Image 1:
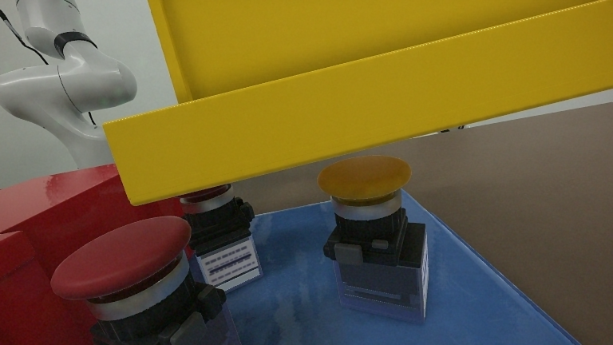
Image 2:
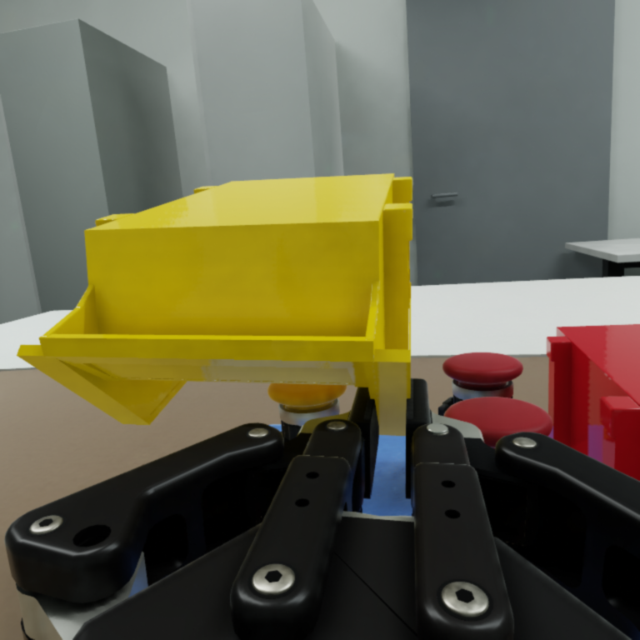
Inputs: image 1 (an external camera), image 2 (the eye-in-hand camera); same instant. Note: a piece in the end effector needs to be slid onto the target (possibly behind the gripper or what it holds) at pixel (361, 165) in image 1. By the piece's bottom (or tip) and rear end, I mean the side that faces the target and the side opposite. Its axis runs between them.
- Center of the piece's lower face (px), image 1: (363,129)
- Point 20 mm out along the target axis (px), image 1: (355,119)
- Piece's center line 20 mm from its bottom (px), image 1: (353,80)
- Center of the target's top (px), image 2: (306,379)
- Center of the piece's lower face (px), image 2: (298,350)
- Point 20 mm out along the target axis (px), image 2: (303,341)
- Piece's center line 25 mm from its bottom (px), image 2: (294,302)
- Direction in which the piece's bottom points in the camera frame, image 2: [0.06, 0.93, 0.36]
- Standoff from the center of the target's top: 15.4 mm
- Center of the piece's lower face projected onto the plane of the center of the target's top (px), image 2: (300,380)
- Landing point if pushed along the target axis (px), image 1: (367,164)
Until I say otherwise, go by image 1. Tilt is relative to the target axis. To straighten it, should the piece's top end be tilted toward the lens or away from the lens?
Toward the lens, 8 degrees.
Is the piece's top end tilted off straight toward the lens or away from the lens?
Away from the lens, 8 degrees.
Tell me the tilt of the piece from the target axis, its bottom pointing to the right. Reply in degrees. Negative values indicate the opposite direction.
5
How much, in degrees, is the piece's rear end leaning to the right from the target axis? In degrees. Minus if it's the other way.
-5
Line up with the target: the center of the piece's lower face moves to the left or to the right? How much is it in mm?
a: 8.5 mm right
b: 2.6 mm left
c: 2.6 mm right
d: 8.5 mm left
b
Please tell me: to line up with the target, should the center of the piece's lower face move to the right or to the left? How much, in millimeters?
Left, 2.6 mm
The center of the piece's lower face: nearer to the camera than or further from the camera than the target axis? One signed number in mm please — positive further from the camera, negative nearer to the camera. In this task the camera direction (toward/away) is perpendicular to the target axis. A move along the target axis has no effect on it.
1.1
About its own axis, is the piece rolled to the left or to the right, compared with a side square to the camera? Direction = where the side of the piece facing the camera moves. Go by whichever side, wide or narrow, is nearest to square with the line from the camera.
Right
